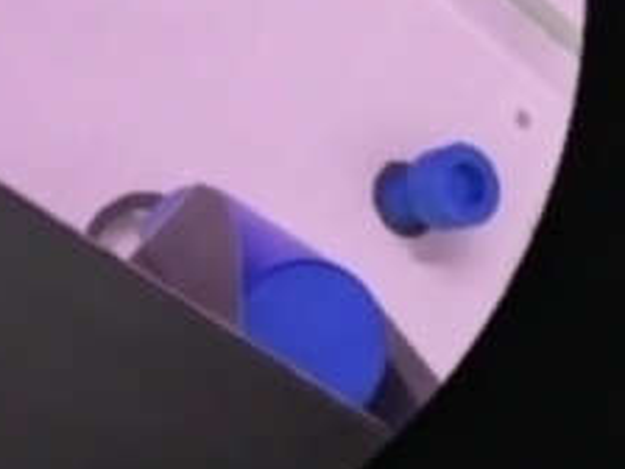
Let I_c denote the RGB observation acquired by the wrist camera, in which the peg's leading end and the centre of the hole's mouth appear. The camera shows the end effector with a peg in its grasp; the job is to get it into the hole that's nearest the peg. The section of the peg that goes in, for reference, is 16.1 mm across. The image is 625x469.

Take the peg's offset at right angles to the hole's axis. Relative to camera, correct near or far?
Far

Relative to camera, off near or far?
Near

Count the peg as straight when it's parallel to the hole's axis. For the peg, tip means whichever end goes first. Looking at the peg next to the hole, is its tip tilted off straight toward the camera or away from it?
Its tip is tilted off away from the camera.

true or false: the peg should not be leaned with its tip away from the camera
true

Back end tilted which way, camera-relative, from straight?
Toward the camera.

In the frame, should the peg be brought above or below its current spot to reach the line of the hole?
Below

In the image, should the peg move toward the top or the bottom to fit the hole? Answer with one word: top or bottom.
bottom

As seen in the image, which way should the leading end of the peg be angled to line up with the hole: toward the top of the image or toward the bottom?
bottom
